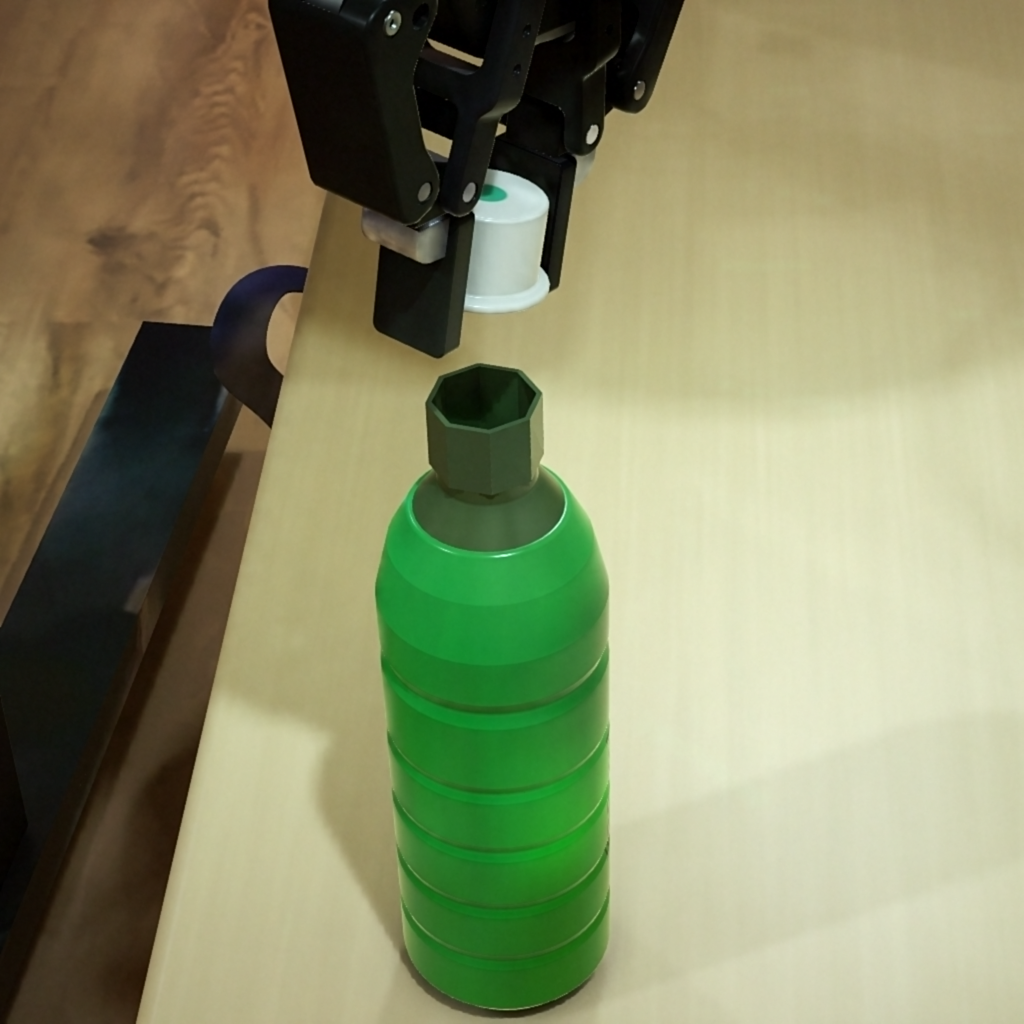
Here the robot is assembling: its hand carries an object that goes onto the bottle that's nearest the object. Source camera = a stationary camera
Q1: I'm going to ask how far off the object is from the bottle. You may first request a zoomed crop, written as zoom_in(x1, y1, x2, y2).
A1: zoom_in(270, 80, 630, 440)
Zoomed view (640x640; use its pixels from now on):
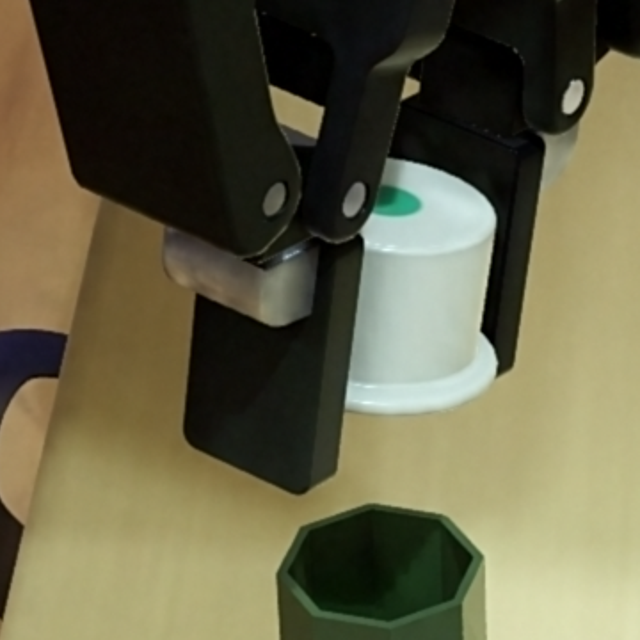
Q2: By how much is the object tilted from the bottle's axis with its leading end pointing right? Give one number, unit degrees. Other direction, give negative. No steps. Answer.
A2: -9
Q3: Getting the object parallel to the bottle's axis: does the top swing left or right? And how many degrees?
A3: left, 9 degrees
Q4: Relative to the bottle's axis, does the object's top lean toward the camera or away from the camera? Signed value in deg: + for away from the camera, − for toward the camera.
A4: 8
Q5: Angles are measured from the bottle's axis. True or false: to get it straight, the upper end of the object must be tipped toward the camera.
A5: True
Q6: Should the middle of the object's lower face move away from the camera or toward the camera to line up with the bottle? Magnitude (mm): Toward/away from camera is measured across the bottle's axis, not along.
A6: toward, 2.1 mm
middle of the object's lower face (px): (363, 357)
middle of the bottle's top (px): (380, 564)
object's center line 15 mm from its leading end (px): (377, 257)
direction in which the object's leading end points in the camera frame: [-0.13, 0.85, 0.51]
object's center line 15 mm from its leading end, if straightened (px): (359, 264)
